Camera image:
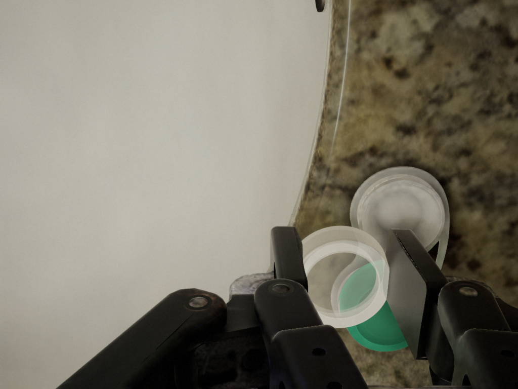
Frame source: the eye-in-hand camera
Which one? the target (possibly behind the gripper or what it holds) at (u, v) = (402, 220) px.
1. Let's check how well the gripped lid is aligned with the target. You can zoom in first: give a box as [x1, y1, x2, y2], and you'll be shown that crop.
[180, 79, 490, 389]
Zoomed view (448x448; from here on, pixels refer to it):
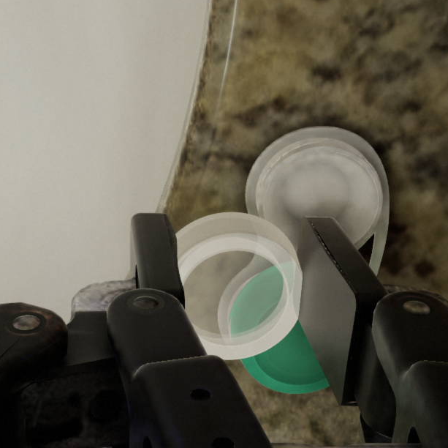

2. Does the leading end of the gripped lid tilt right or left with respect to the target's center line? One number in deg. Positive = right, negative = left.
-5

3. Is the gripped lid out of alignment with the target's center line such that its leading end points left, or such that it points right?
left

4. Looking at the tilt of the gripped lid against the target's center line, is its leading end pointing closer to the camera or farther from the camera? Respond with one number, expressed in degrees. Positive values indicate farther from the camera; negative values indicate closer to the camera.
0

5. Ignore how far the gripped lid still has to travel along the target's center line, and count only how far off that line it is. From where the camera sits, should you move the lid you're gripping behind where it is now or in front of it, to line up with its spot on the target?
In front

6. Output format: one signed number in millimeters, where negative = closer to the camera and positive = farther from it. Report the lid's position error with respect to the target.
7.1

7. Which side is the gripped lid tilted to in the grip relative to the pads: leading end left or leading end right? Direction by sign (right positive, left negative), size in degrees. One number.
0

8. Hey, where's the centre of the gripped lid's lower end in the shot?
[226, 279]

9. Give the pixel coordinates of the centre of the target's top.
[320, 204]

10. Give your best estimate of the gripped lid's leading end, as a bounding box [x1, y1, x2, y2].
[153, 211, 299, 342]

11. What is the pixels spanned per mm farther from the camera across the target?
4.1

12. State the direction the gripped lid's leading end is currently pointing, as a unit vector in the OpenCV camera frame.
[-0.03, -0.34, 0.94]

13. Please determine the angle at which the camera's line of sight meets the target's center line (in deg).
26°

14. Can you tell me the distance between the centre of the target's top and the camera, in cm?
18.7 cm

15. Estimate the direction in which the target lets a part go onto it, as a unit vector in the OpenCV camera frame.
[0.05, -0.37, 0.93]

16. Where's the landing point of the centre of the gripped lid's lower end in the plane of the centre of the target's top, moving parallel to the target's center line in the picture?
[223, 260]
